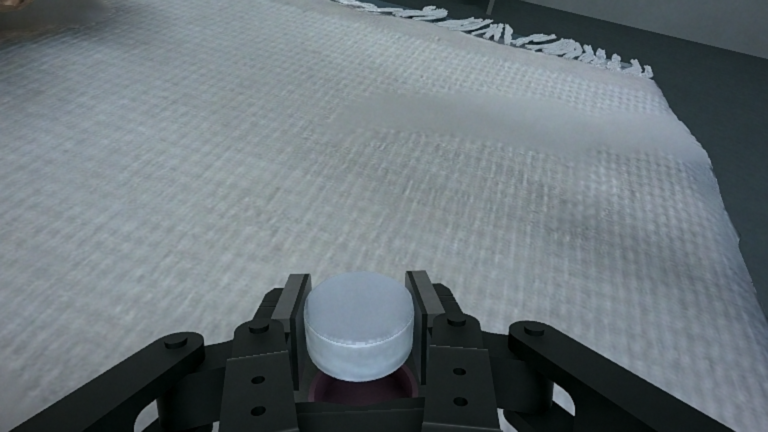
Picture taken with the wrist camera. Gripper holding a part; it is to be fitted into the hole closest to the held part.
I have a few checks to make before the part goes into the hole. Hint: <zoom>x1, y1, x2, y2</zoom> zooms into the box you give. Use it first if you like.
<zoom>240, 232, 440, 432</zoom>
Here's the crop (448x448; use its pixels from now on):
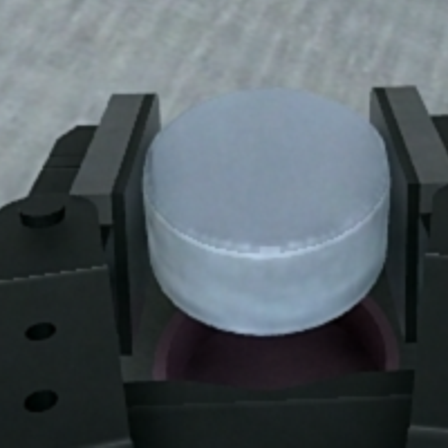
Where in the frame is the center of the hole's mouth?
[276, 356]
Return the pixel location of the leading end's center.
[268, 244]
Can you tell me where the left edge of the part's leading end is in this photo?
[150, 251]
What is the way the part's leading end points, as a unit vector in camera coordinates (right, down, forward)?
[-0.01, 0.87, 0.50]
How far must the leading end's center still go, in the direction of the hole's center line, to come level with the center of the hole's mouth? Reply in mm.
27.3 mm
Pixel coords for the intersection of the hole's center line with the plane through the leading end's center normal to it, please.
[269, 231]
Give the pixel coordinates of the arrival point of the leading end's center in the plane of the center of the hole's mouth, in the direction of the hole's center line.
[276, 369]
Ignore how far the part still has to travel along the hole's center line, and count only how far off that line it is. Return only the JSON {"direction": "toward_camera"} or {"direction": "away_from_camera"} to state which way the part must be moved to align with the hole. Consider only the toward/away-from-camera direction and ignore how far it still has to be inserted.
{"direction": "away_from_camera"}
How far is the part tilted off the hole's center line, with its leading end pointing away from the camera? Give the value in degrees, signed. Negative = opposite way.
1
